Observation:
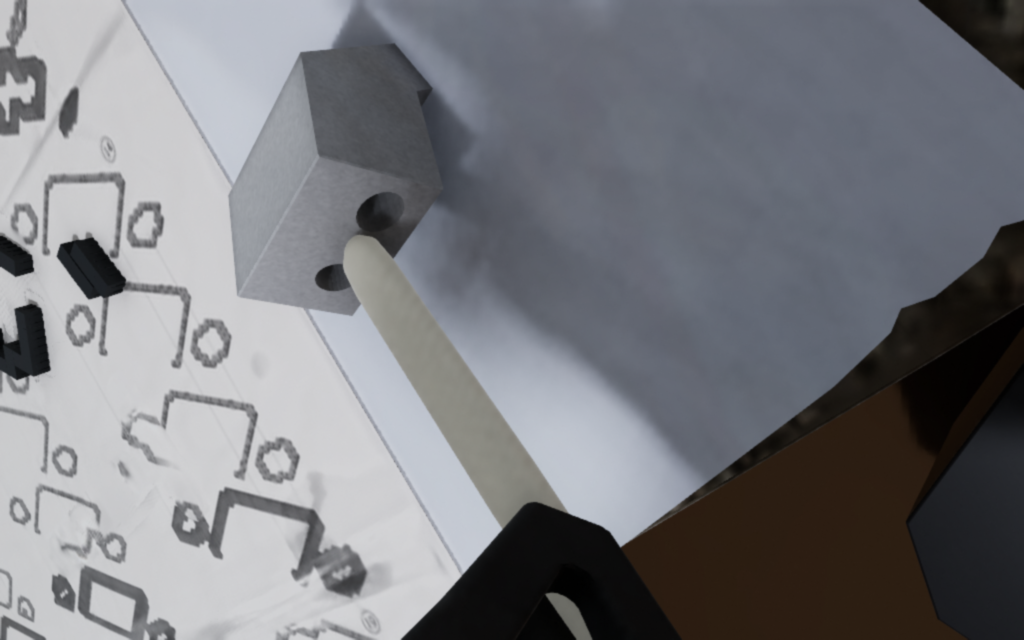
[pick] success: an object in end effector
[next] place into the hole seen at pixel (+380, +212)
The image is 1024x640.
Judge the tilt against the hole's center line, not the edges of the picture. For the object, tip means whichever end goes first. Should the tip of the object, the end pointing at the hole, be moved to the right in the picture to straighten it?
Yes
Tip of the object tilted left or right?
Left
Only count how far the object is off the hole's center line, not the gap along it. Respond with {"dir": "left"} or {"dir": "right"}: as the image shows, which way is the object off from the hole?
{"dir": "left"}
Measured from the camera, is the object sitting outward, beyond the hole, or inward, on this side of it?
Outward
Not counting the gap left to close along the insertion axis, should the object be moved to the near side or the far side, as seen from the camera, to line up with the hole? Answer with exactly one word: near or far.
near
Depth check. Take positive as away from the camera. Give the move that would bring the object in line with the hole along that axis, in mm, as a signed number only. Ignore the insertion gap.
-7.8
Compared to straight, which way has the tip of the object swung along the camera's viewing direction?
Away from the camera
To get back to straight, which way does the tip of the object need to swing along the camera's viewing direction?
Toward the camera
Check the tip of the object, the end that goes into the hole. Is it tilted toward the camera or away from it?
Away from it
